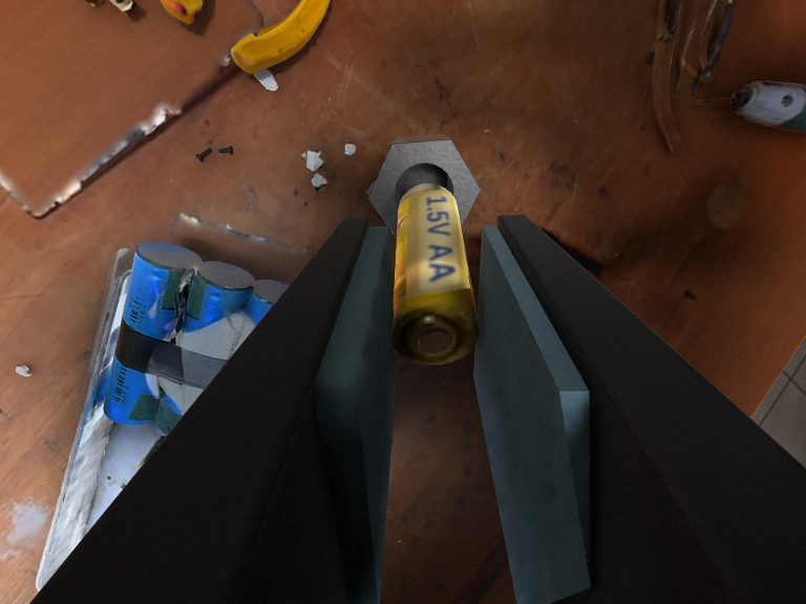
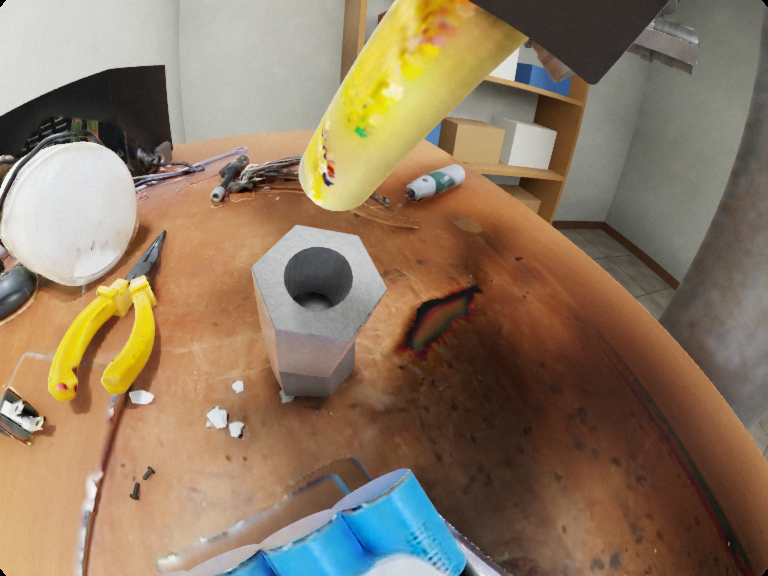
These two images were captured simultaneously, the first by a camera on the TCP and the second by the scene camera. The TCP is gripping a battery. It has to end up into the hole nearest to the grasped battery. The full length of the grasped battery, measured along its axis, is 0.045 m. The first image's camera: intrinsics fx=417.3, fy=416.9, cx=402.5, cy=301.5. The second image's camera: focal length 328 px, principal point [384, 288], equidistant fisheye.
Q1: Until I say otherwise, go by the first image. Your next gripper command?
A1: Swing the battery's back end 16 degrees toward the top of the picture, pivoting on its leading end. Move the battery 1.7 mm toward the bottom of the picture. Then push it straight in.
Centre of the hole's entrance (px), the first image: [424, 194]
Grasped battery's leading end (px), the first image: [427, 210]
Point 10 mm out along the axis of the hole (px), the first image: [424, 199]
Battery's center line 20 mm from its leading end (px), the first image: [430, 255]
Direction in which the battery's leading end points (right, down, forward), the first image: [0.02, -0.64, 0.77]
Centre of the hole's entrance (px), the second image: [320, 277]
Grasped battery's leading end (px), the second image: [336, 179]
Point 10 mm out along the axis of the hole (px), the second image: [325, 256]
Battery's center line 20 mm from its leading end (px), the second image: [394, 100]
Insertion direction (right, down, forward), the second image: [-0.28, 0.45, 0.85]
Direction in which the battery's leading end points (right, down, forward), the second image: [-0.48, 0.27, 0.83]
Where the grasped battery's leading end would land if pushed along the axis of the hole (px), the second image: [315, 273]
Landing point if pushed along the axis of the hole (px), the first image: [424, 188]
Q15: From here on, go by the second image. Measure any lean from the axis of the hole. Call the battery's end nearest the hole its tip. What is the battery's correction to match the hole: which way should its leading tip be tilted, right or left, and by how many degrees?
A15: Right, 14 degrees
